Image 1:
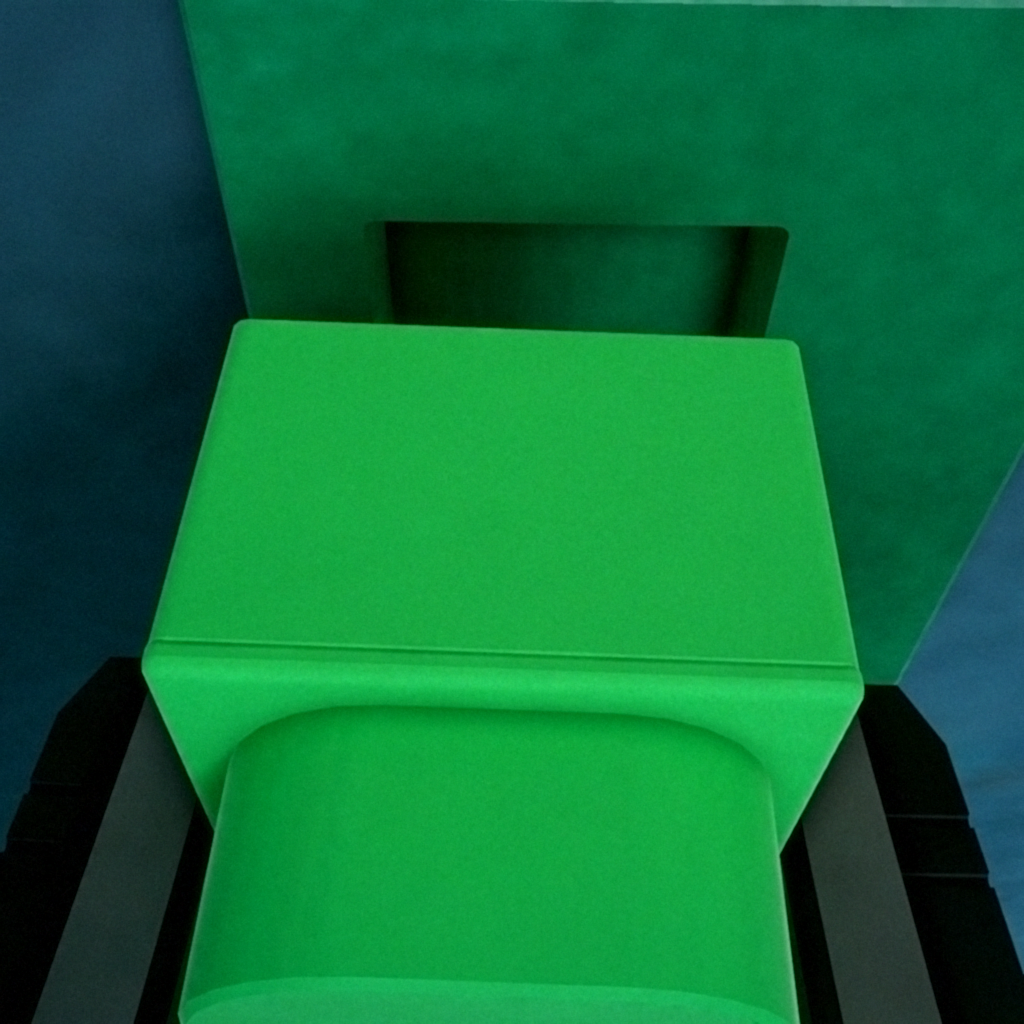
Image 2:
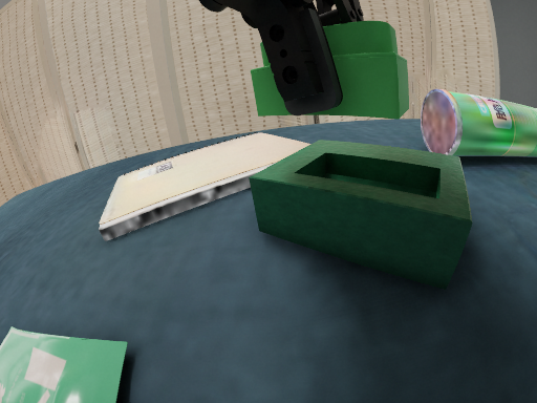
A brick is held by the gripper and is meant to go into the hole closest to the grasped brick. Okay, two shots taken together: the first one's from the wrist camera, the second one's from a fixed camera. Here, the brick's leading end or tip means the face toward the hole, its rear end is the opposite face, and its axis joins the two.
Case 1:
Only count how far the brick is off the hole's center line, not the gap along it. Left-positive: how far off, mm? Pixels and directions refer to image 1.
5 mm
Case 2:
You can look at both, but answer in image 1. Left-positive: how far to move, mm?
-5 mm
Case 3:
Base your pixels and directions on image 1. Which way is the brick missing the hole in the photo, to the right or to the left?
It's missing it to the left.
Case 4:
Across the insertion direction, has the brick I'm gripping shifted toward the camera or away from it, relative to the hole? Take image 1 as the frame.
It has shifted toward the camera.
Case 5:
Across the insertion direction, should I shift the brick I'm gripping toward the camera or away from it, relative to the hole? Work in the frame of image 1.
I should shift it away from the camera.
